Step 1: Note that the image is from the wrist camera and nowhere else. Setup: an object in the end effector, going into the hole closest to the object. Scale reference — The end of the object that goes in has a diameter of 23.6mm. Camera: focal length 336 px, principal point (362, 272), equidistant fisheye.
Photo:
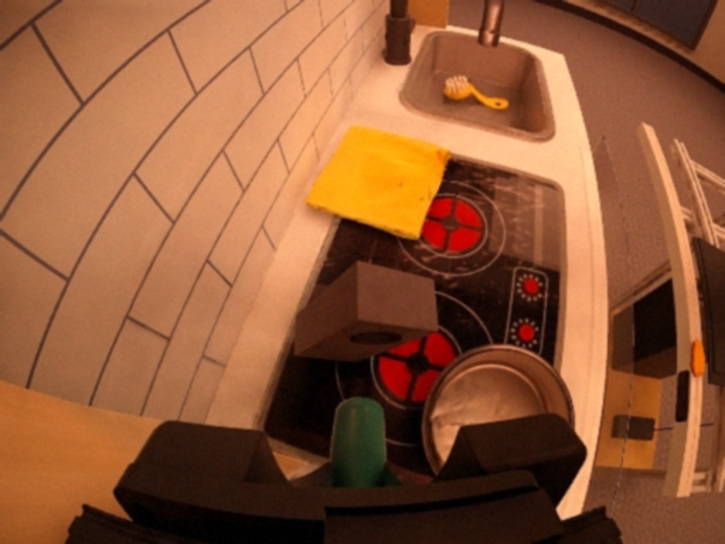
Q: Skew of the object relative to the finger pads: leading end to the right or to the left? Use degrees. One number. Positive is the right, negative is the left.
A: 1
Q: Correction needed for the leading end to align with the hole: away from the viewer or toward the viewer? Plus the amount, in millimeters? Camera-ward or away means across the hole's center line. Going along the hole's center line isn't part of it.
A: Unclear from this view: somewhere between 12 mm toward and 0 mm. A closer look or another angle would help.
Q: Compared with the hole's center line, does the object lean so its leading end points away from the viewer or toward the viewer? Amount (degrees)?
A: away, 8°
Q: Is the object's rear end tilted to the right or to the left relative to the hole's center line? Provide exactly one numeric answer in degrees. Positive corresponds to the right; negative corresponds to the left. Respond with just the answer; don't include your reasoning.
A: 0
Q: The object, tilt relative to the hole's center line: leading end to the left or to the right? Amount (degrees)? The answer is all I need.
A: 0°
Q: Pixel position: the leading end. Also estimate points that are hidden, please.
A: (359, 398)
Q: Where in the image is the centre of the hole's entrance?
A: (375, 338)
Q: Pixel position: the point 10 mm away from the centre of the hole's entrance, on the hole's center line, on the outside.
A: (376, 358)
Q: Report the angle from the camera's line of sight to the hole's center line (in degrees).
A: 76°
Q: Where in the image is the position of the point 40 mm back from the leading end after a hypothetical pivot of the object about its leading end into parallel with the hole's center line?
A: (360, 480)
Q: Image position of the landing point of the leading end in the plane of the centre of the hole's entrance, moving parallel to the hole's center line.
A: (359, 341)
